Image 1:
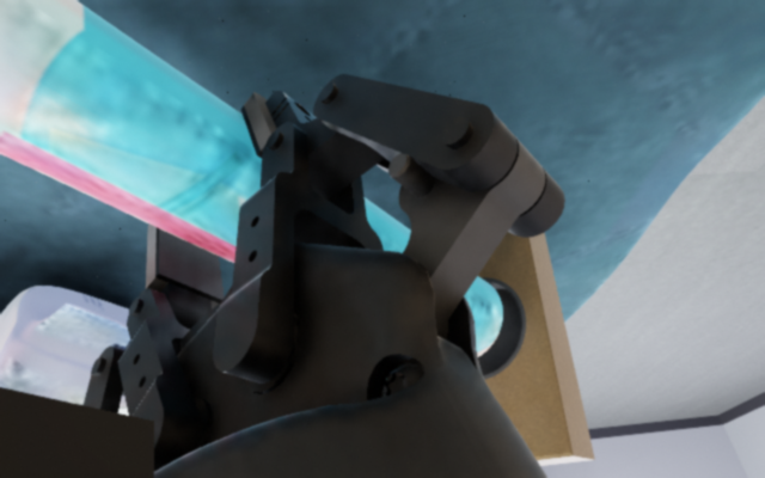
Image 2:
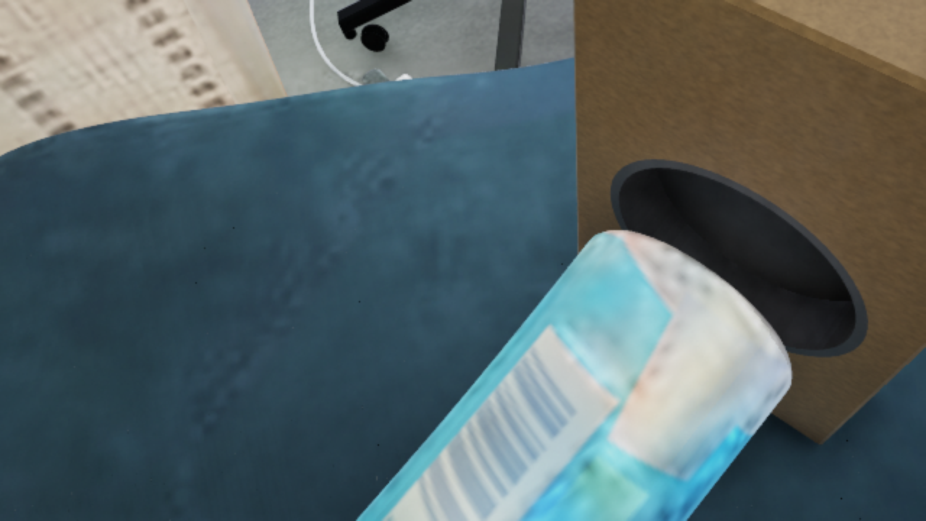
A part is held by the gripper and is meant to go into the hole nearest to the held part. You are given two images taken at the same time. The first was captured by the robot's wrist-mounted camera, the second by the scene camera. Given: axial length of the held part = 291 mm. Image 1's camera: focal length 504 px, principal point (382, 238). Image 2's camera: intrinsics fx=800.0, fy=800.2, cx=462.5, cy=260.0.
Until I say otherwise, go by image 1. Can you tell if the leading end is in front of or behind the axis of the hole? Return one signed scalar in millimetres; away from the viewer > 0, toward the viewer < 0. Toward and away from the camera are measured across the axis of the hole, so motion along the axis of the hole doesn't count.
-0.5
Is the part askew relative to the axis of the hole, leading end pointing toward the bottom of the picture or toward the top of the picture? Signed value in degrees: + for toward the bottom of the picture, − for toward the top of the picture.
+4.0
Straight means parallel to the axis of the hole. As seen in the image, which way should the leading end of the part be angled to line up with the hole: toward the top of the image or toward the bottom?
top
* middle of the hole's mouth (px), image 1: (476, 327)
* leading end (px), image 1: (464, 321)
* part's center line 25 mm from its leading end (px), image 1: (435, 304)
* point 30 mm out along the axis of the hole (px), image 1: (441, 312)
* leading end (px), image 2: (691, 304)
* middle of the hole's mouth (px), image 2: (727, 262)
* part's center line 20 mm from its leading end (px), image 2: (628, 381)
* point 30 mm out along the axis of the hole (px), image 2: (640, 376)
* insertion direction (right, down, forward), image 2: [0.64, -0.72, 0.27]
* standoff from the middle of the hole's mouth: 11.9 mm
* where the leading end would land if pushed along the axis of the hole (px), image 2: (724, 260)
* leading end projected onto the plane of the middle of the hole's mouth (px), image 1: (477, 327)
